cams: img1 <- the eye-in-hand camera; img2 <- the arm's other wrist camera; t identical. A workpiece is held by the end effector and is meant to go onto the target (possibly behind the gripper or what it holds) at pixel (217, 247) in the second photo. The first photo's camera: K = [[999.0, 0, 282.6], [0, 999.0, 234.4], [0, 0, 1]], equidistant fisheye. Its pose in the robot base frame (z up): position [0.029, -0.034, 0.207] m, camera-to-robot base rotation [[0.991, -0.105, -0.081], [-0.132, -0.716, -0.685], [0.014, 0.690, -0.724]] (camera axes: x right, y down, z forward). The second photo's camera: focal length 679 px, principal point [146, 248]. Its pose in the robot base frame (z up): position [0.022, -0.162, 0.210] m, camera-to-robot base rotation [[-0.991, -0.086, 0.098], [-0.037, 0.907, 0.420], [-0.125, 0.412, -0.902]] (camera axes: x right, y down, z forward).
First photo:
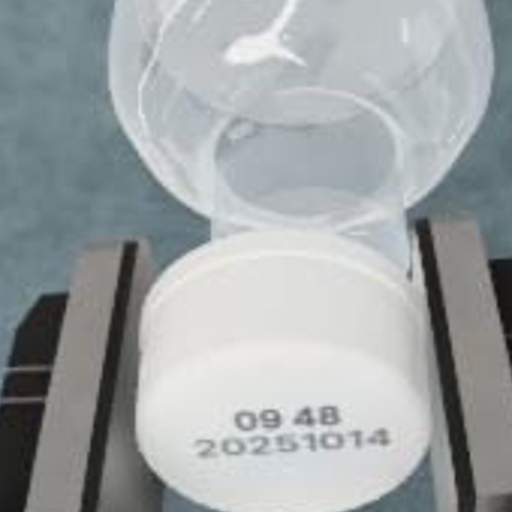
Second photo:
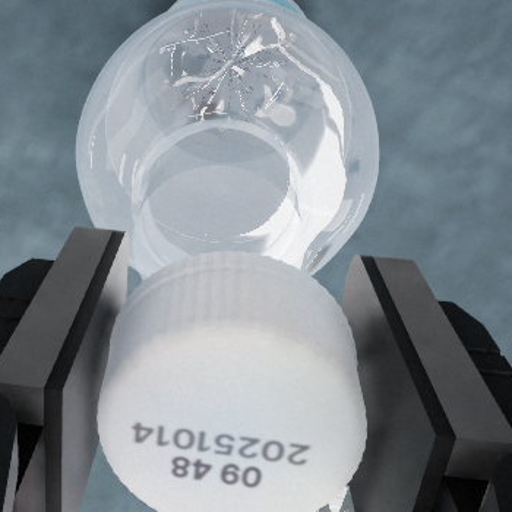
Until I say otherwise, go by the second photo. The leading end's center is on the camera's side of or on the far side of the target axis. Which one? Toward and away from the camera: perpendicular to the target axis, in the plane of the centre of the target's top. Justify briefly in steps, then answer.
The second photo: leading end at [229, 358], target at [217, 247]
The first photo: leading end at [283, 333], target at [310, 263]
Let g be the gap along the axis, d the offset away from the second photo's camera, and s the offset to the right in the second photo
s ≈ 2.4 mm
In the second photo it looks 13.8 mm out along the axis: 0.41 g + 0.91 d - 0.03 s = 13.8
In the first photo it looks 7.4 mm out along the axis: 0.71 g - 0.7 d + 0.09 s = 7.4
Solving: g = 17.4 mm, d = 7.4 mm
Answer: Far side
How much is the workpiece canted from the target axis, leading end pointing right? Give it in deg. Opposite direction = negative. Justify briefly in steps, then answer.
Leading end at [229, 358]
10 mm back along its center line: [228, 410]
If it were straight, that would be at [228, 408]
The difference has a component of 0.5 px right
At about 8.94 px/mm, that's 0.5 / 8.94 = 0.1 mm
Its back end leans asin(0.1 / 10) = 1° that way, so its leading end points left
Answer: -1
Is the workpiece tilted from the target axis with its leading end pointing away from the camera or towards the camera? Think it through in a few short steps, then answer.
If it were straight, the workpiece would be seen about 33° from end-on
It's seen about 35° from end-on
Its back end leans 35 - 33 = 2° away from the camera, so its leading end points towards the camera
Answer: Towards
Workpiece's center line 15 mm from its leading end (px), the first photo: [283, 447]
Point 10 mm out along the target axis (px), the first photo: [313, 323]
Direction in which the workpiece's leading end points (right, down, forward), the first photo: [0.00, -0.67, 0.74]
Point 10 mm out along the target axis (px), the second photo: [214, 279]
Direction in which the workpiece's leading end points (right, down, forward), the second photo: [0.12, -0.44, 0.89]
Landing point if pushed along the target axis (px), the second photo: [231, 293]
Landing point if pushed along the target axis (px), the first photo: [281, 222]
